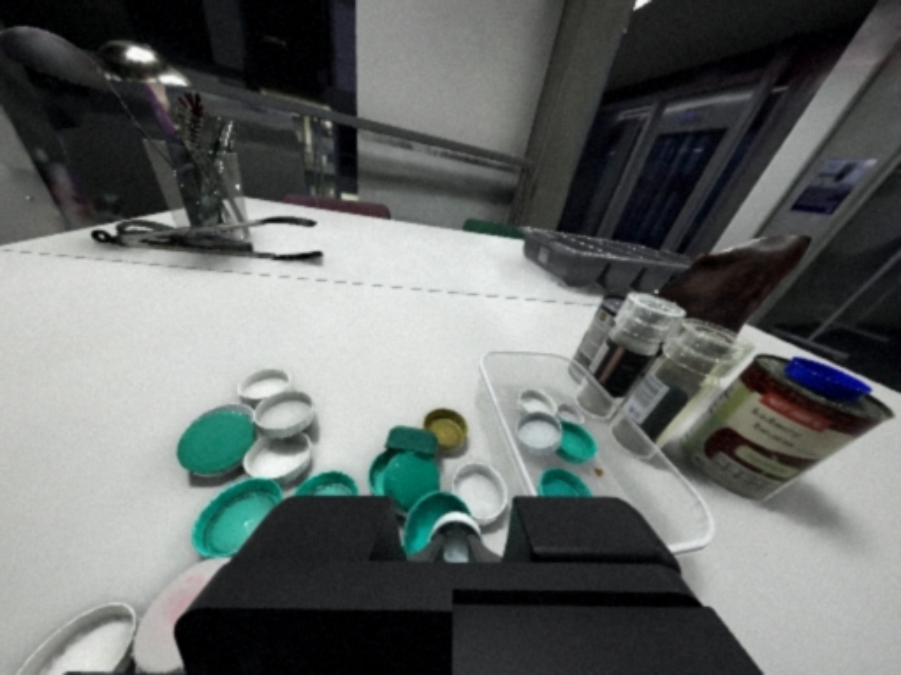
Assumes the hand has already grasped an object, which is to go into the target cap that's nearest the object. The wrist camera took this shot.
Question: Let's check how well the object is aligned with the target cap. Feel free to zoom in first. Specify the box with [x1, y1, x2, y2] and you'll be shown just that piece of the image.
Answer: [350, 440, 530, 620]
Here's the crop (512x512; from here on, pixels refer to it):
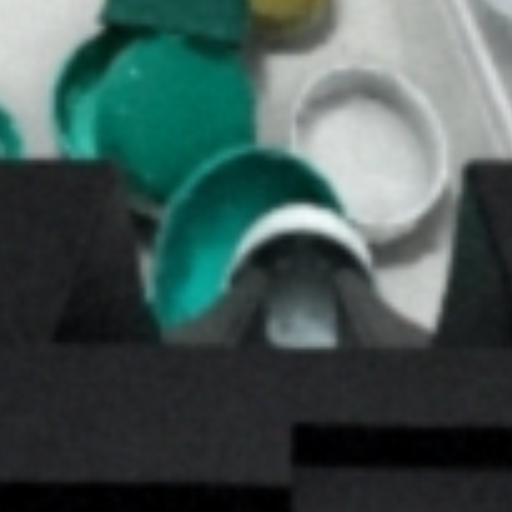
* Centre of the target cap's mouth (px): (256, 266)
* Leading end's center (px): (303, 276)
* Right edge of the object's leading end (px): (375, 283)

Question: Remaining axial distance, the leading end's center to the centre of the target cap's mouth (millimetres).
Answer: Can't tell exactly from this far: roughly 10 to 29 mm. A closer look would settle it.
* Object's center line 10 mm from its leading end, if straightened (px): (316, 296)
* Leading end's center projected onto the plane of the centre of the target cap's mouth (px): (284, 250)

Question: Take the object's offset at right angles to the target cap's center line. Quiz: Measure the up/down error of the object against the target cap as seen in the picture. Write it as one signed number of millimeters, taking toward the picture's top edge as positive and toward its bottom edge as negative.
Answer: +2 mm

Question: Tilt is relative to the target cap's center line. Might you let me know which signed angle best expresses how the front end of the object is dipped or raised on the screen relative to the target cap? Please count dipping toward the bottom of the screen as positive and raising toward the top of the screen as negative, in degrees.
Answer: -15°

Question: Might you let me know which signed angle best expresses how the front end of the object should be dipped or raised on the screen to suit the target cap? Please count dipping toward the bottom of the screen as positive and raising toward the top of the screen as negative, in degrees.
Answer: +15°

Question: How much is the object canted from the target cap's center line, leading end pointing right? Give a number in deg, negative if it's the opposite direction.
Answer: 15
